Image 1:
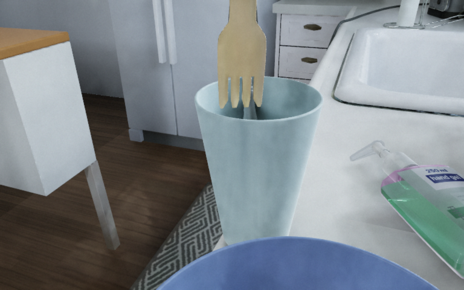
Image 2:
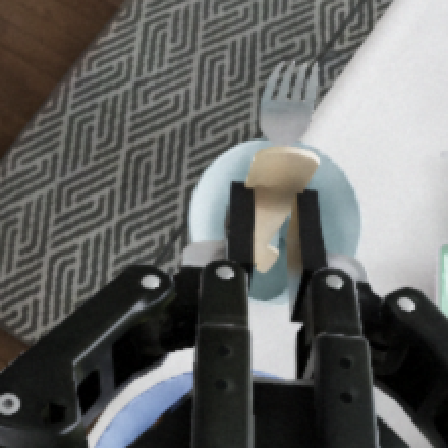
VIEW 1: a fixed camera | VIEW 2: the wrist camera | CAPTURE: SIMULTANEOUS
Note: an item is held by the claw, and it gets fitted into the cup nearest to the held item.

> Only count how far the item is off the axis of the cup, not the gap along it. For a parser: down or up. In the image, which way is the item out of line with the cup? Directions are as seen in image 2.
down
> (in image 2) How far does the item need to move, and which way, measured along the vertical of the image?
25.8 mm toward the top
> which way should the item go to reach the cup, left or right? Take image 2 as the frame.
right
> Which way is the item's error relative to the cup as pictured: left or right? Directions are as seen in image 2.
Left
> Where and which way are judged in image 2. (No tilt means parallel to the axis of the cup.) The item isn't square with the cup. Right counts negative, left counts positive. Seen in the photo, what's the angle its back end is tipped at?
-2°
